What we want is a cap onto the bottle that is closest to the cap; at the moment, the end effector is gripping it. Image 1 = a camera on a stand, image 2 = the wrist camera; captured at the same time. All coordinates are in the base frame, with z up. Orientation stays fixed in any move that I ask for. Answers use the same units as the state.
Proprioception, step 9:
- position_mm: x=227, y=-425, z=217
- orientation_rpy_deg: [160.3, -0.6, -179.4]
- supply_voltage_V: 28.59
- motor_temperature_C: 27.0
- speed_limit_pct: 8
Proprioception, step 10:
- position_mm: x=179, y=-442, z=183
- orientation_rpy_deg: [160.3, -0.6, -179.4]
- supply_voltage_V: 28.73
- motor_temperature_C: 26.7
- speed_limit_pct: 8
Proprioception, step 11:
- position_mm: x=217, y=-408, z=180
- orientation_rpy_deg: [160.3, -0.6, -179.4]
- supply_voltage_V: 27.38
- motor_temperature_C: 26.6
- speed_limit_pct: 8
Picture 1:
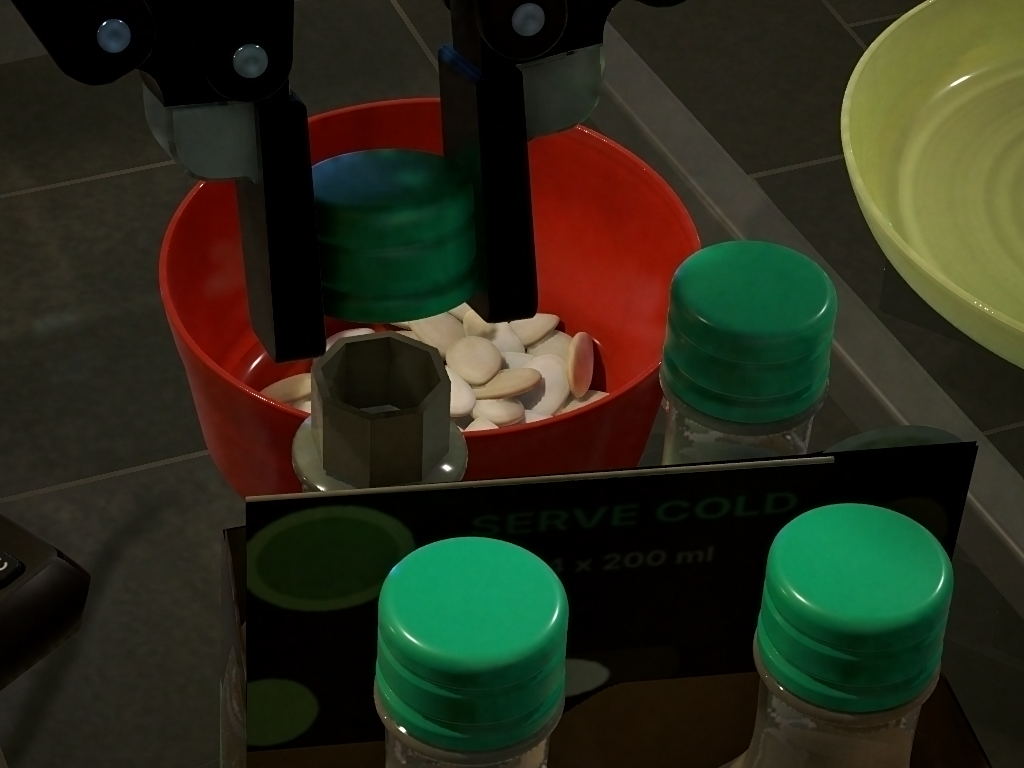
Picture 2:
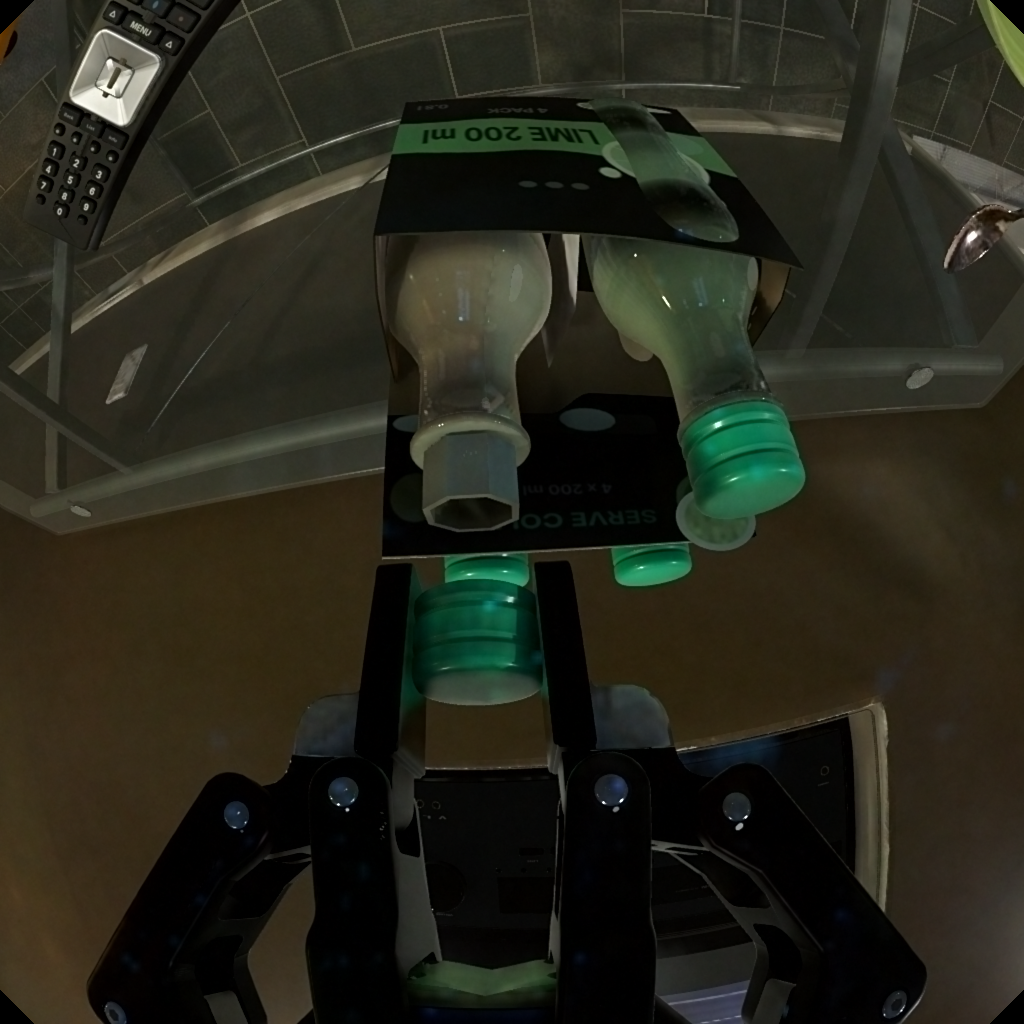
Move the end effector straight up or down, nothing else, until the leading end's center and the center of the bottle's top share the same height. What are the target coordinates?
x=217, y=-408, z=161
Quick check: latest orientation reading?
[160.3, -0.6, -179.4]
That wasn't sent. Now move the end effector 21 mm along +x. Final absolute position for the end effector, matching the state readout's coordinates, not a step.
x=238, y=-408, z=180
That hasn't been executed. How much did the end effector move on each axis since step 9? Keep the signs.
x=-10, y=17, z=-37
